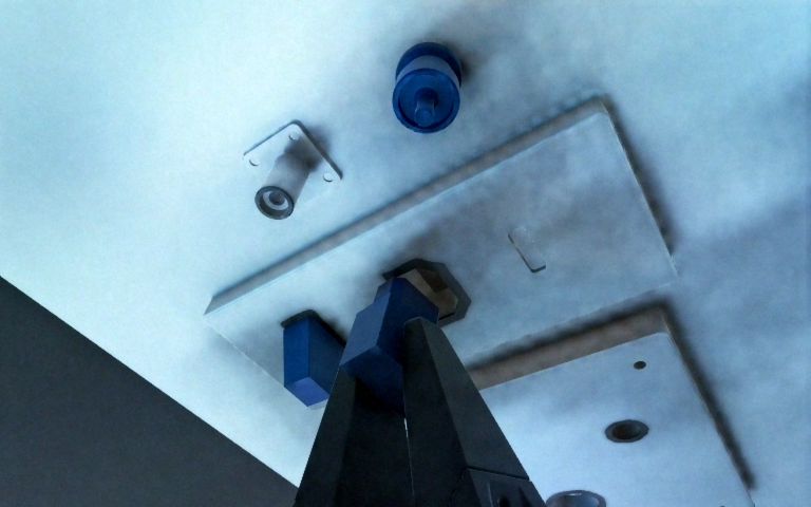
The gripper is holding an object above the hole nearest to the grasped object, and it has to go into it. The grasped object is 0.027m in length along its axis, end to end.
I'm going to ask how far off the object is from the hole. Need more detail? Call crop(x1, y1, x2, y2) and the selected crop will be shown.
crop(300, 210, 530, 440)
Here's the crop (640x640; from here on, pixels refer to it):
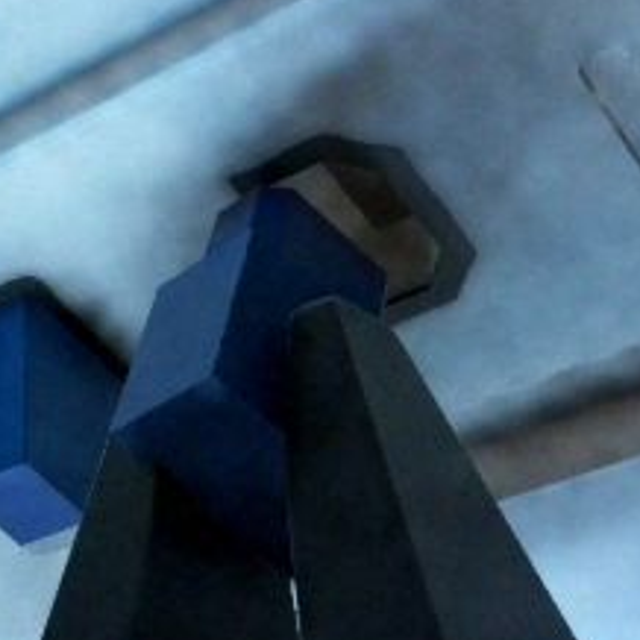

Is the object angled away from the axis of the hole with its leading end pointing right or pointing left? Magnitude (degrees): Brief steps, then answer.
Leading end at (310, 250)
20 mm back along its center line: (271, 418)
If it were straight, that would be at (293, 423)
The difference has a component of 21.8 px left
At about 12.54 px/mm, that's 21.8 / 12.54 = 1.7 mm
Its tail end leans asin(1.7 / 20) = 5° that way, so its leading end points right
=> right, 5°
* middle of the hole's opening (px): (366, 232)
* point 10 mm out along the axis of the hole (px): (362, 310)
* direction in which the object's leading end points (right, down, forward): [0.16, -0.60, 0.79]
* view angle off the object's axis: 43°
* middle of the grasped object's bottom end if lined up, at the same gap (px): (365, 258)
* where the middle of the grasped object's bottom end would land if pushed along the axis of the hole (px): (312, 225)
